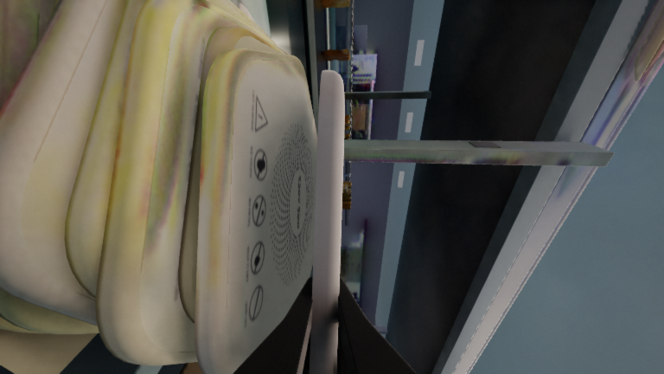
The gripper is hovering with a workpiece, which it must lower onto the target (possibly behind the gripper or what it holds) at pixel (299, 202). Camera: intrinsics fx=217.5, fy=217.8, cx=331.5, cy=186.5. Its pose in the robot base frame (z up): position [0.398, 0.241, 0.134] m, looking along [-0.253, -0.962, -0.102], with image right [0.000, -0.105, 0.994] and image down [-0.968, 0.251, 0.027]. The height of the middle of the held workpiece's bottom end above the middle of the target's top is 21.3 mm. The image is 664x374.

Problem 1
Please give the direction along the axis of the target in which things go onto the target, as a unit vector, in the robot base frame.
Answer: [0.00, 0.00, -1.00]
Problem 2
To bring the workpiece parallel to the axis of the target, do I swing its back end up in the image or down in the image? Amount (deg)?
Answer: 0°
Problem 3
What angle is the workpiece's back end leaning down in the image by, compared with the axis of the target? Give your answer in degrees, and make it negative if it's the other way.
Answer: 0
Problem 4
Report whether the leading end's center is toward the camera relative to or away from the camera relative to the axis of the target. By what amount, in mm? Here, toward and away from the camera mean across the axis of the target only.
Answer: Can't tell exactly from this view: somewhere between 11.0 mm toward and 5.0 mm away. A closer look or another angle would help.
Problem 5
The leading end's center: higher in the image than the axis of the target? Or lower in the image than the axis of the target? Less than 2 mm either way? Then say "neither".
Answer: lower
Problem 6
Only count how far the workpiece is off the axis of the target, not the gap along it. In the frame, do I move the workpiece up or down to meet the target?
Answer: up
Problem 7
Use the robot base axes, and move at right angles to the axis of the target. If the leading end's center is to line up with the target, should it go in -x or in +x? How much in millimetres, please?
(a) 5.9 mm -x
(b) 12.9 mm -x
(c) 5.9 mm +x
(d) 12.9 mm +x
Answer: d
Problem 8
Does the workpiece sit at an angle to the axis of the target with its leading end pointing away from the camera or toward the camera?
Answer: toward
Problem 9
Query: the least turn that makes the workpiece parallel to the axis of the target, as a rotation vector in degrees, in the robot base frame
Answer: [-7, 2, 0]
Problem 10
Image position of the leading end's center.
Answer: (320, 218)
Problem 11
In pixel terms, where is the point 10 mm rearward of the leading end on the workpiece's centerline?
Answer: (331, 219)
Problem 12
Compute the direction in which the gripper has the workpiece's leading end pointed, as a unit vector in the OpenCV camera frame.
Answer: [-1.00, -0.03, -0.03]
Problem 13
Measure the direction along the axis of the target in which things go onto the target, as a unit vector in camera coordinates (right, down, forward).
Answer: [-0.99, -0.03, 0.10]
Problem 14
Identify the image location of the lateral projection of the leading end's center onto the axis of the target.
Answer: (321, 202)
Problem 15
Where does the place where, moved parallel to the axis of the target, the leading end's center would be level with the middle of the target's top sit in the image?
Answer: (297, 217)
